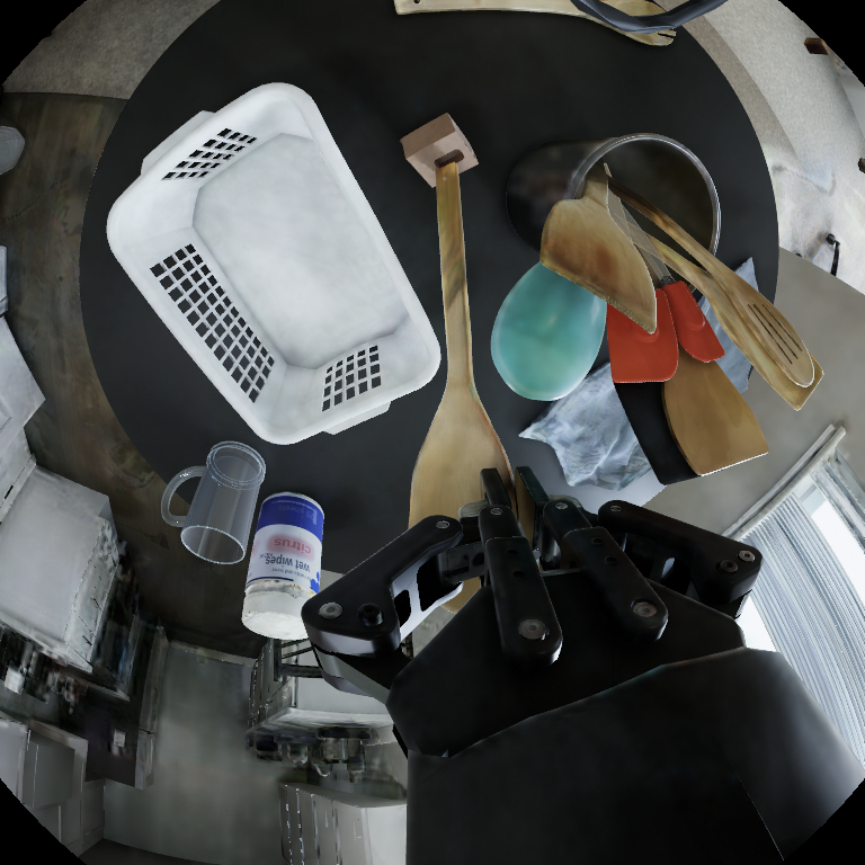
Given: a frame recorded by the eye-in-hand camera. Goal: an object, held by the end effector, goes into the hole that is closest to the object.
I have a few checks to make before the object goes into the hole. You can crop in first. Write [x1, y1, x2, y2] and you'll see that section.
[400, 110, 520, 230]
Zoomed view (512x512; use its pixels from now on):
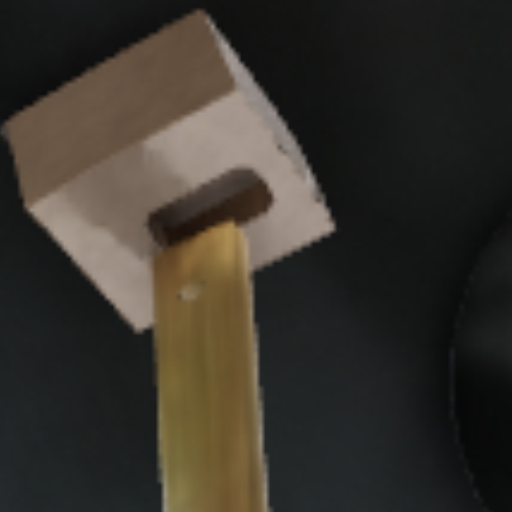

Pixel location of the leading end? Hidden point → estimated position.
[198, 245]

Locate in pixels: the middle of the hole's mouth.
[210, 211]

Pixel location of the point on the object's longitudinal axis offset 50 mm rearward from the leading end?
[207, 401]

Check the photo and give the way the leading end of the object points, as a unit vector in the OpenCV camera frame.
[-0.01, -0.96, 0.29]

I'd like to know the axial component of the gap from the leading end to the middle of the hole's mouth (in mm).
2 mm

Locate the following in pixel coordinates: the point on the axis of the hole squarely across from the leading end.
[212, 216]

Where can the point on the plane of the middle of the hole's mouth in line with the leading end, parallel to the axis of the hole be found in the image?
[196, 240]

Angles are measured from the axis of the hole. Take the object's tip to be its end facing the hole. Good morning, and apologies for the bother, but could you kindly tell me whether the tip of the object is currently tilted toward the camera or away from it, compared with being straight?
Away

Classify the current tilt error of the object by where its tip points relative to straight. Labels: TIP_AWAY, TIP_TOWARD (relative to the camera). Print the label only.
TIP_AWAY

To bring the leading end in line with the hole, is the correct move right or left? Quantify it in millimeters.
right, 4 mm

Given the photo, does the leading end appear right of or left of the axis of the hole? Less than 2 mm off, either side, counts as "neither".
left

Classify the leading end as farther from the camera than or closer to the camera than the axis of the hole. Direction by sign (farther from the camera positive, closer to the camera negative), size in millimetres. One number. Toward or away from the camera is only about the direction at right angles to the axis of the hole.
6

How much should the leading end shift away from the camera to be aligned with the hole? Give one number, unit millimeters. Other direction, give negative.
-6

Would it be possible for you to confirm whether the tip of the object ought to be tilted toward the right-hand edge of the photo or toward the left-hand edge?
It ought to be tilted toward the left-hand edge.

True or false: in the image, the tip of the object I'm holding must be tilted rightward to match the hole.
False
